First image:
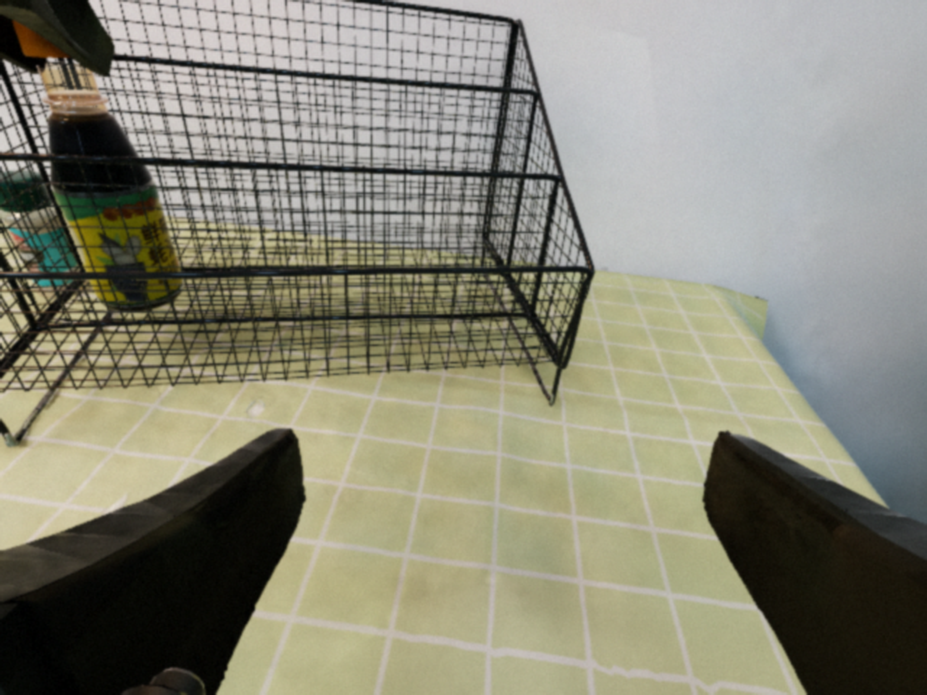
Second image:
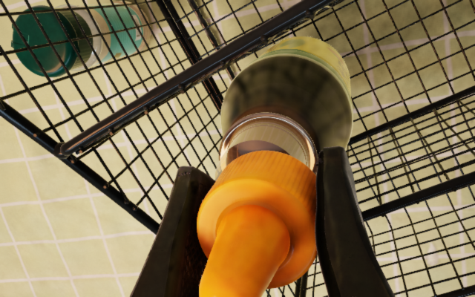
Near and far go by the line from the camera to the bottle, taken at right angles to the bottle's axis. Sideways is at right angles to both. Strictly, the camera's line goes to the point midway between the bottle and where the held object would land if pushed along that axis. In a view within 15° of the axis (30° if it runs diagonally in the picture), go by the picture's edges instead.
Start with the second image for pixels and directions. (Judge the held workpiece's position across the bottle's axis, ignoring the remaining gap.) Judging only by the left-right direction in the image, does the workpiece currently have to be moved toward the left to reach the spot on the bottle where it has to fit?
Yes
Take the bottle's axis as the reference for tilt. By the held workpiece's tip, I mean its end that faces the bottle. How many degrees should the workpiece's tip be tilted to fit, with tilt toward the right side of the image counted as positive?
-3°
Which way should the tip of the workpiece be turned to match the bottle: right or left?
Left
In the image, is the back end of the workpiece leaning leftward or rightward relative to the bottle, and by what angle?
Leftward, 3°
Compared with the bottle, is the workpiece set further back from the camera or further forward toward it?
Further back
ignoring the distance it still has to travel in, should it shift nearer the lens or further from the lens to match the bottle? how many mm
nearer the lens, 2.0 mm
